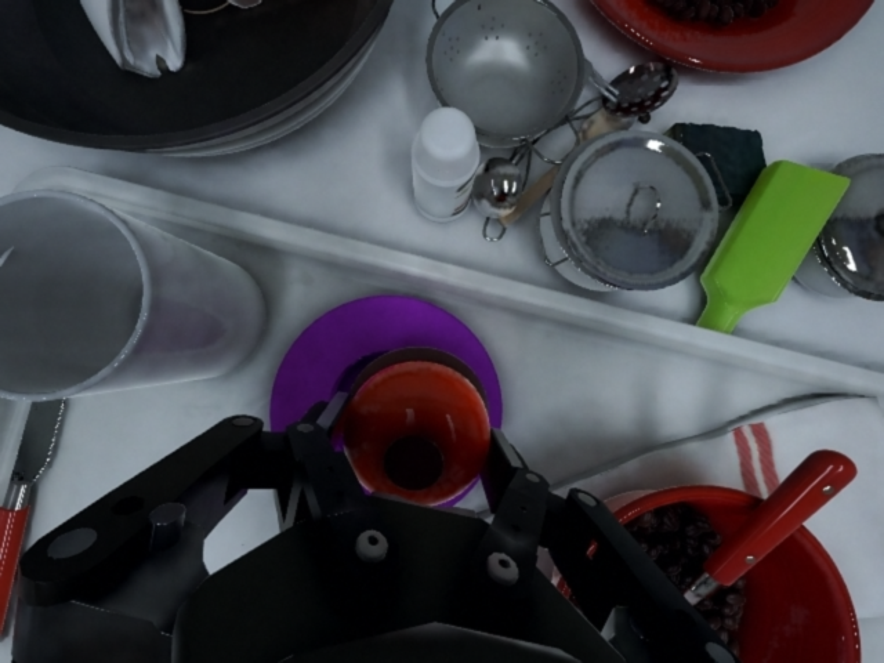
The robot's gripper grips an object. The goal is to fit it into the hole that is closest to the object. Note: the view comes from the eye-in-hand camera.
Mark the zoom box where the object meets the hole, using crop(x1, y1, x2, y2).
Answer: crop(220, 260, 550, 590)
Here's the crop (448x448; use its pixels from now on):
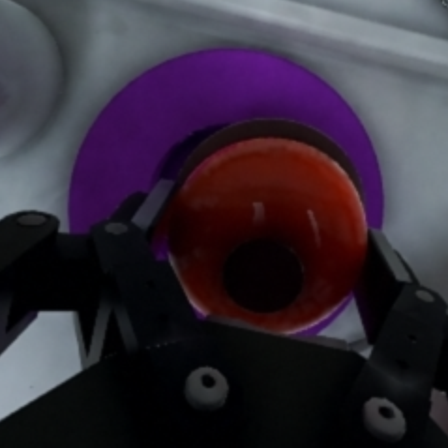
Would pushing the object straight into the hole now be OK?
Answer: Not yet. Swing the object's back end 16 degrees toward the top of the picture, pivoting on its leading end. Shift the object 2.0 cm to the left and 0.5 cm toward the bottom of the picture. Then slide it straight in.
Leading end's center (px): [270, 209]
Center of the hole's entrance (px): [228, 204]
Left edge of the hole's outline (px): [146, 204]
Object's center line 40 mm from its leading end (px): [264, 274]
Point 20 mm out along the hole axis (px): [222, 213]
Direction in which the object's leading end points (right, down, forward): [-0.03, -0.23, 0.97]
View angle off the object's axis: 27 degrees
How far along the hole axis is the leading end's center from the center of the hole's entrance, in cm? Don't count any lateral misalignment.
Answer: Can't tell exactly when looking along the axis: roughly 3.2 to 5.4 cm. A side view would help.
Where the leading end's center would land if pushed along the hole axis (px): [271, 193]
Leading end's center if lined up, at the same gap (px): [216, 223]
